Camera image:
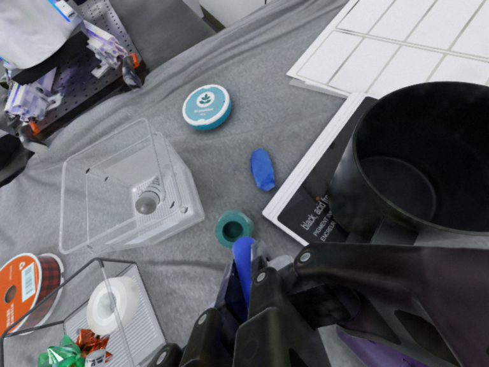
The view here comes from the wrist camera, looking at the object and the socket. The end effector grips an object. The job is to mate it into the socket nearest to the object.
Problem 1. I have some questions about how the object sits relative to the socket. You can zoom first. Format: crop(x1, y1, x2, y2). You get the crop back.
crop(200, 190, 300, 290)
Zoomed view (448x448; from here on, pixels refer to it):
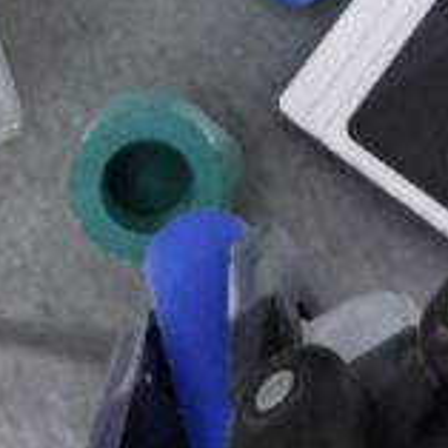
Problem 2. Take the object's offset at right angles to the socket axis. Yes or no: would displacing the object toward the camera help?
Yes
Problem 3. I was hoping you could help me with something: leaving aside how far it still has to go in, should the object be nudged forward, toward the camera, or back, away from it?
forward
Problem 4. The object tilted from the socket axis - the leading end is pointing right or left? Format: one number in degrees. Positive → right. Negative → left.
-8.7
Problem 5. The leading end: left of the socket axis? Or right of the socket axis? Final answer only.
Right
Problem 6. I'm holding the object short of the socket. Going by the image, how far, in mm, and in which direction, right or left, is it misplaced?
8 mm, right
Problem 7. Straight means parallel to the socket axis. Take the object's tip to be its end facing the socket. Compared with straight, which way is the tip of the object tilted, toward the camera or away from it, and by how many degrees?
Toward the camera, 22.6°
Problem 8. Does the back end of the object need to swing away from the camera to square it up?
No
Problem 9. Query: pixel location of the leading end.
[199, 255]
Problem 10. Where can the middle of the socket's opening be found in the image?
[147, 186]
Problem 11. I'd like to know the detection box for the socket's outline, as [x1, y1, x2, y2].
[99, 139, 194, 233]
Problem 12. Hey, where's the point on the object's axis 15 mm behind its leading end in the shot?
[224, 331]
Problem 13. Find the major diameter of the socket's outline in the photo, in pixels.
96 px
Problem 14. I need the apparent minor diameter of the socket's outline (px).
93 px
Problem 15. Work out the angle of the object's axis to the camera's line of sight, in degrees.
43.4°
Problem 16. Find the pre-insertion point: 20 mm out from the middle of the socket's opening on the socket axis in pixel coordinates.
[146, 218]
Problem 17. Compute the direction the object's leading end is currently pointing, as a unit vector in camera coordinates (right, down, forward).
[-0.22, -0.38, 0.90]
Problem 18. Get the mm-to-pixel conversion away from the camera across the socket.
5.2
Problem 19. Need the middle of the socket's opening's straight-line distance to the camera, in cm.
16.5 cm
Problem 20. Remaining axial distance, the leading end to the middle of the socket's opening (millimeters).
34 mm
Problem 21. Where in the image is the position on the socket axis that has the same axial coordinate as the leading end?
[145, 248]
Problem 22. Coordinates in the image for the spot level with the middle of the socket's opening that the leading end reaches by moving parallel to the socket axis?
[189, 192]
